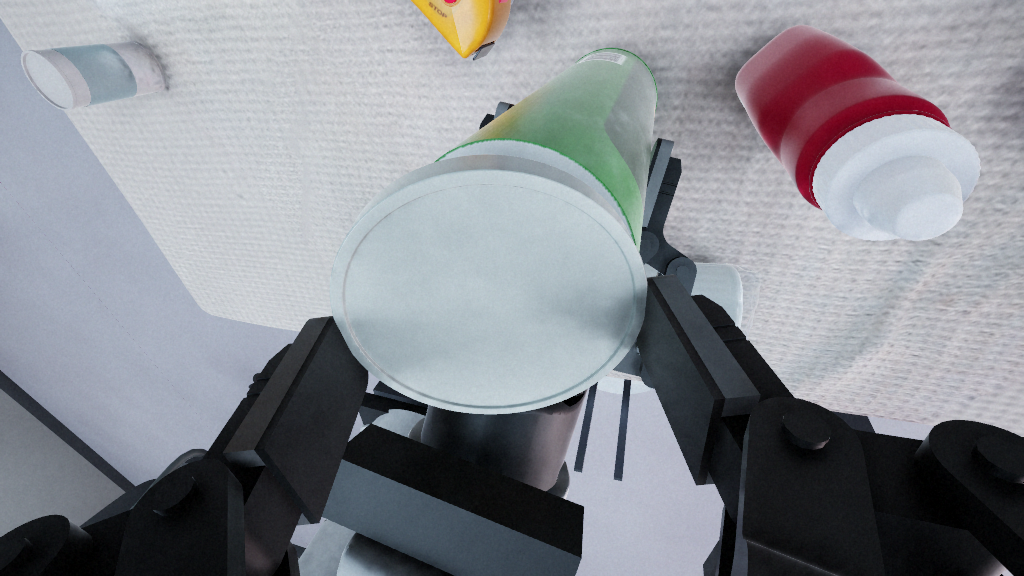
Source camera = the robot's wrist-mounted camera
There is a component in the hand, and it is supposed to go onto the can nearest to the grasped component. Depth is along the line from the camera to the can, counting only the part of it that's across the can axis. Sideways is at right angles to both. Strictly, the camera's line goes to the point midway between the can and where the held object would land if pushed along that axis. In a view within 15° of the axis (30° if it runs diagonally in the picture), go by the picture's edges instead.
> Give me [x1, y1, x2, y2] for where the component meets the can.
[300, 0, 840, 540]
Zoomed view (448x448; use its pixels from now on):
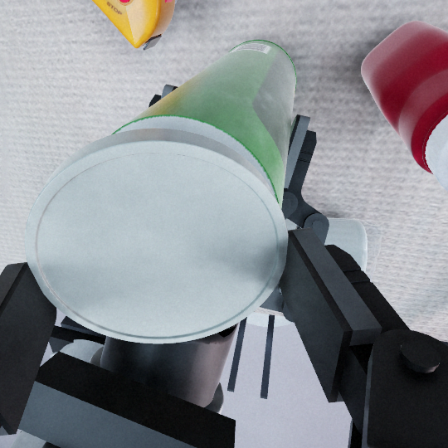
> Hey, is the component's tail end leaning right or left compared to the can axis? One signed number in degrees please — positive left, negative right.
-17
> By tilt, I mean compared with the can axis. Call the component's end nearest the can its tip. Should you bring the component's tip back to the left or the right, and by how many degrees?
The right, 17°
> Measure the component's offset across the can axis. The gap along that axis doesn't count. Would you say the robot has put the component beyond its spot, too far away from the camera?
No
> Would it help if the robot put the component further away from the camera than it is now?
Yes
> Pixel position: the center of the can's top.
(176,216)
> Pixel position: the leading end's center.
(159,247)
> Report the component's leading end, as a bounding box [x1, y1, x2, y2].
[34, 128, 279, 324]
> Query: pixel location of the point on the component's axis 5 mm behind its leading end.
(158,258)
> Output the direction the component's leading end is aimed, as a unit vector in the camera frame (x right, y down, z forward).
[-0.03, -0.61, 0.80]
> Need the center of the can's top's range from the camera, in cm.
11.2 cm
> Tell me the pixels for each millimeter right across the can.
3.0
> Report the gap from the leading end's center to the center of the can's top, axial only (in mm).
18.9 mm
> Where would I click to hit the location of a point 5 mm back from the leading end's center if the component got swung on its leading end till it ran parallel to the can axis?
(153,258)
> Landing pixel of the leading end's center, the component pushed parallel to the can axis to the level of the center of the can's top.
(178,213)
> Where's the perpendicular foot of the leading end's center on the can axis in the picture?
(157,250)
